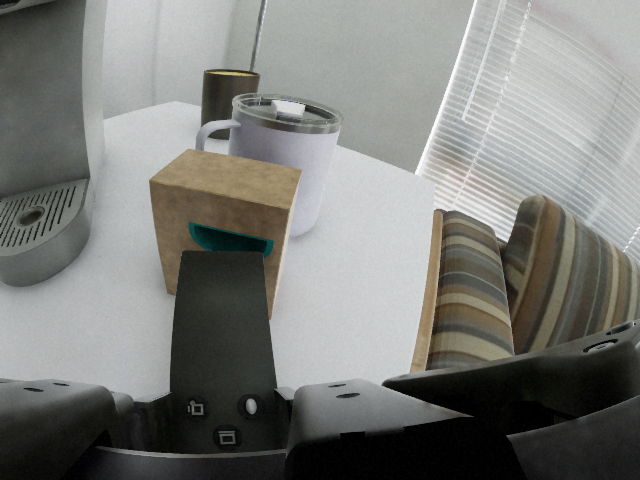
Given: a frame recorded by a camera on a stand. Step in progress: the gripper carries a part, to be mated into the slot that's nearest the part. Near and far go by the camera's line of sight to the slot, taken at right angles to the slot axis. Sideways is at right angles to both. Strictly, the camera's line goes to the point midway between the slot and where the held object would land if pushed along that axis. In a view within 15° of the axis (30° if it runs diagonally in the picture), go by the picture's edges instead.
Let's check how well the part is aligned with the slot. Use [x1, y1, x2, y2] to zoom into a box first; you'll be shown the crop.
[40, 120, 400, 480]
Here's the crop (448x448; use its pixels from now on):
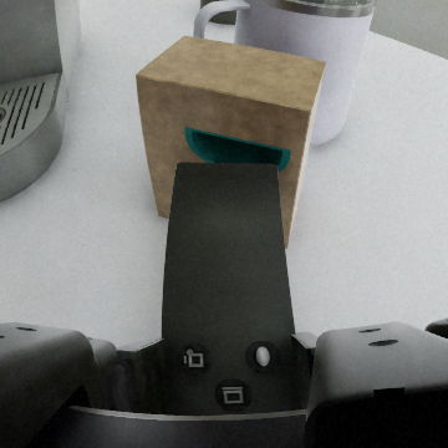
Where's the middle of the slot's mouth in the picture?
(235, 154)
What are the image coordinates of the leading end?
(227, 173)
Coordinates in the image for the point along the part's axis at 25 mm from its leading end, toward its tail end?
(226, 231)
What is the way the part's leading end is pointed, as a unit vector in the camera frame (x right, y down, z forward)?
[-0.18, -0.73, 0.66]
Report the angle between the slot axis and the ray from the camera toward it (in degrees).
43°
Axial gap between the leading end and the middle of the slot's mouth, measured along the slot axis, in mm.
12.6 mm
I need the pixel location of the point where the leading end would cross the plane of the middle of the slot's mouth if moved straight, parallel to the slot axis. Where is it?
(237, 154)
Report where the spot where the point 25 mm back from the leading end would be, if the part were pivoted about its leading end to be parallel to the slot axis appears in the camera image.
(204, 222)
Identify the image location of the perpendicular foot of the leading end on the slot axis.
(225, 174)
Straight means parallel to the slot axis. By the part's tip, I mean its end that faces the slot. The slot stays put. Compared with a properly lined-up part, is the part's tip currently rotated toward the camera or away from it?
The tip is rotated 3° toward the camera.
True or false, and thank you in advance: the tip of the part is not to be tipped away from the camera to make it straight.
False
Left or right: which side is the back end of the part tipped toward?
Right
